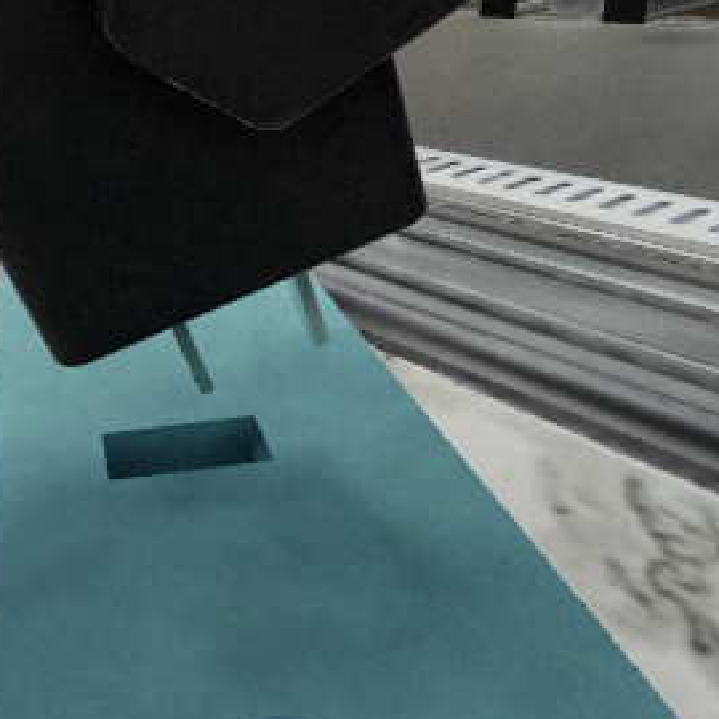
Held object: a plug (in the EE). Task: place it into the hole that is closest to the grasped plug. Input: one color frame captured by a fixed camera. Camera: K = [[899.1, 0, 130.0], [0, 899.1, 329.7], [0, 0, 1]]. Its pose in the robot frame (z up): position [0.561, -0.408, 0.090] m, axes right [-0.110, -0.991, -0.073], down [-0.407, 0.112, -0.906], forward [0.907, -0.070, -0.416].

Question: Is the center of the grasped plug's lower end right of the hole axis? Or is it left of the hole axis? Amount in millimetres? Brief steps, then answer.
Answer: Bottom at (261, 361), hole at (184, 446)
Gap along the axis ≈ 8.3 mm
Pushed straight in, it lands at (262, 429)
Its miss has a component of 78.1 px right
Scale that way ≈ 9.31 px/mm
Offset = 78.1 / 9.31 = 8.4 mm
Final answer: 8.4 mm right

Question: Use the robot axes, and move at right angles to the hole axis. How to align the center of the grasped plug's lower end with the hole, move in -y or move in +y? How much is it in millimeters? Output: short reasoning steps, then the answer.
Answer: Move right ≈ -8.4 mm, along [-0.18, -0.98, 0.00]
Move away from the camera ≈ -3.1 mm, along [0.98, -0.18, 0.00]
y: -8.4 × -0.98 + -3.1 × -0.18 = 8.8 mm
Final answer: 8.8 mm +y

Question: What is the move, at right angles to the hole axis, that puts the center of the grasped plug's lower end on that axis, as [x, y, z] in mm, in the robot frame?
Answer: [-1.5, 8.8, 0.0]

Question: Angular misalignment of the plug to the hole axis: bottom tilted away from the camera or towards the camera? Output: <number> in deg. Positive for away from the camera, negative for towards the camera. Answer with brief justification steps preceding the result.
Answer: If it were straight, the plug would be seen about 63° from end-on
It's seen about 53° from end-on
Its upper end leans 63 - 53 = 10° towards the camera, so its bottom points away from the camera
Final answer: 10

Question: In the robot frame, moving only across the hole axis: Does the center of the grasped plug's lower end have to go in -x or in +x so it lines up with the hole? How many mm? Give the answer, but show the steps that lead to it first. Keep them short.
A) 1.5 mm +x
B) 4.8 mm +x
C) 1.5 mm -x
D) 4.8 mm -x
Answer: Move right ≈ -8.4 mm, along [-0.18, -0.98, 0.00]
Move away from the camera ≈ -3.1 mm, along [0.98, -0.18, 0.00]
x: -8.4 × -0.18 + -3.1 × 0.98 = -1.5 mm
Final answer: C

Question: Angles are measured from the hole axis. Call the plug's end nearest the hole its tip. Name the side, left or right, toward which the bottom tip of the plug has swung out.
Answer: right

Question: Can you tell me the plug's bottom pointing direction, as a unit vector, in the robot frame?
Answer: [0.12, -0.32, -0.94]

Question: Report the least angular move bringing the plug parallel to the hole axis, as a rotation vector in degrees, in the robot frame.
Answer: [19, 7, 0]

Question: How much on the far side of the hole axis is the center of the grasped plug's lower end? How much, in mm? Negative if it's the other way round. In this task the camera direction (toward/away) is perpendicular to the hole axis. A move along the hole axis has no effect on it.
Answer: 3.1
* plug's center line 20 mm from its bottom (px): (198, 201)
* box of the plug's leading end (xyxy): [193, 322, 332, 401]
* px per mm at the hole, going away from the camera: 5.0
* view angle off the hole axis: 58°
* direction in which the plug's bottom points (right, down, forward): [0.37, 0.77, 0.53]
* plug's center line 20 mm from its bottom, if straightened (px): (258, 175)
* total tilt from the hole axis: 20°
